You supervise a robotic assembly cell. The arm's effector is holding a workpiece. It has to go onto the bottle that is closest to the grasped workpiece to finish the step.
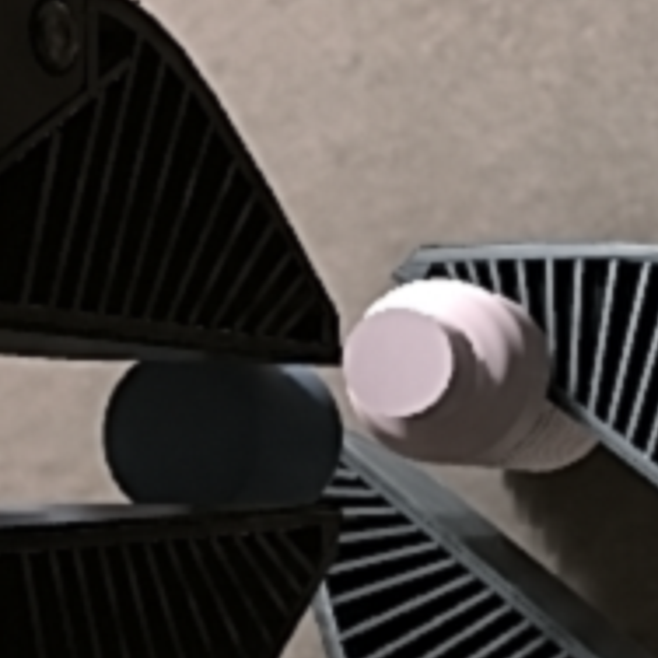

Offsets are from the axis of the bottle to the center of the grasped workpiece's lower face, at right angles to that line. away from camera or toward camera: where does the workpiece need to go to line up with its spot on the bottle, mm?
toward camera, 2.5 mm
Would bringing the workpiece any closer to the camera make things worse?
No
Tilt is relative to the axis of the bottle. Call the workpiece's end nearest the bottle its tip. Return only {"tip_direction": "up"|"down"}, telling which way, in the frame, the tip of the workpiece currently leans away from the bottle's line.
{"tip_direction": "up"}
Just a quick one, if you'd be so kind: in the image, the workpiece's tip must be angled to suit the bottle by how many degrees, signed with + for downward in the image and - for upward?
+2°
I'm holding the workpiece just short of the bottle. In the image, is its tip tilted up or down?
Up
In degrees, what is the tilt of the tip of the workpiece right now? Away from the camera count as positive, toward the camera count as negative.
-14°
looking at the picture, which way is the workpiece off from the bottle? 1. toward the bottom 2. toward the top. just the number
1
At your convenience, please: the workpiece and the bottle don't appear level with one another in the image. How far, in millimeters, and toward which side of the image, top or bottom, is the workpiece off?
Toward the bottom, 9.1 mm
